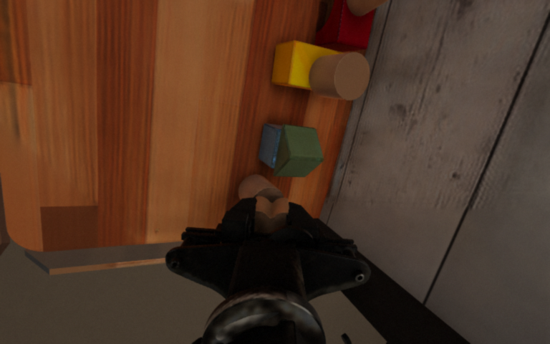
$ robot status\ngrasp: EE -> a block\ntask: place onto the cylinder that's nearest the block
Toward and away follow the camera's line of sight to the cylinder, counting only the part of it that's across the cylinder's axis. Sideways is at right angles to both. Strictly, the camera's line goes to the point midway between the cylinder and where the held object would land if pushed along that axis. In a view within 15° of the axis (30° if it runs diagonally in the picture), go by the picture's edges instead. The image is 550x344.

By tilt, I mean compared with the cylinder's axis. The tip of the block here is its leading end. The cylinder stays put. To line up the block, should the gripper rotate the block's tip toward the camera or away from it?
Rotate the tip 19° toward the camera.

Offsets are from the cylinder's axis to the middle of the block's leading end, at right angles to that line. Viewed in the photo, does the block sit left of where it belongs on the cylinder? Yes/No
Yes

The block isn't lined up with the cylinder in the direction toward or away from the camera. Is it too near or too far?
Too far

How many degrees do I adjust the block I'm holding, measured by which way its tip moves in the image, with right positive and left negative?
-18°

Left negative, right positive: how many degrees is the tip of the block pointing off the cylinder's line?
18°

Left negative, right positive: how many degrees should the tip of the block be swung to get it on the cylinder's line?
-18°
